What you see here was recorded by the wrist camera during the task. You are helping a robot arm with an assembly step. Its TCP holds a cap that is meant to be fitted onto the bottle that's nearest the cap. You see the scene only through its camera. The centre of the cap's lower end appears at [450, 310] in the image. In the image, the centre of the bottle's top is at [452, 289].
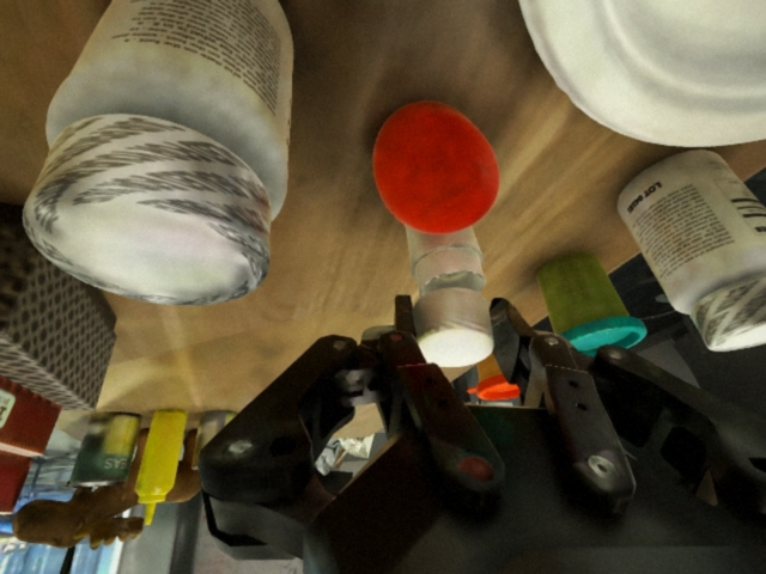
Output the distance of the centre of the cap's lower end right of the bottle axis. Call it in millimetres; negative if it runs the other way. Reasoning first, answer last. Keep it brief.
Leading end at [450, 310], bottle at [452, 289]
Gap along the axis ≈ 8.5 mm
Pushed straight on, it lands at [446, 293]
Its miss has a component of 6.5 px left
Scale that way ≈ 2.26 px/mm
Offset = 6.5 / 2.26 = 2.9 mm
So: -2.9

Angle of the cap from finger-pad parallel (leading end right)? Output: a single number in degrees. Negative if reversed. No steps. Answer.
-1

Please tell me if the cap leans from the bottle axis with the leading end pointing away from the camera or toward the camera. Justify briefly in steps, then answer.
Leading end at [450, 310]
20 mm back along its center line: [454, 350]
If it were straight, that would be at [459, 353]
The difference has a component of 2.5 px toward the camera
At about 0.84 px/mm, that's 2.5 / 0.84 = 3.0 mm
Its rear end leans asin(3.0 / 20) = 9° that way, so its leading end points away from the camera
So: away

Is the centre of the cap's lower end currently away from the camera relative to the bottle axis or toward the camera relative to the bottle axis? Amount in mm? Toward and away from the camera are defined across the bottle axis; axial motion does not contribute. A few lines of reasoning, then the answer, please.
Leading end at [450, 310], bottle at [452, 289]
Gap along the axis ≈ 8.5 mm
Pushed straight on, it lands at [446, 293]
Its miss has a component of 3.0 px away from the camera
Scale that way ≈ 1.07 px/mm
Offset = 3.0 / 1.07 = 2.8 mm
So: away, 2.8 mm

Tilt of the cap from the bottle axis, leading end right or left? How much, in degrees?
right, 5°
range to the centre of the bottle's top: 16.8 cm
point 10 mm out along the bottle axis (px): [456, 309]
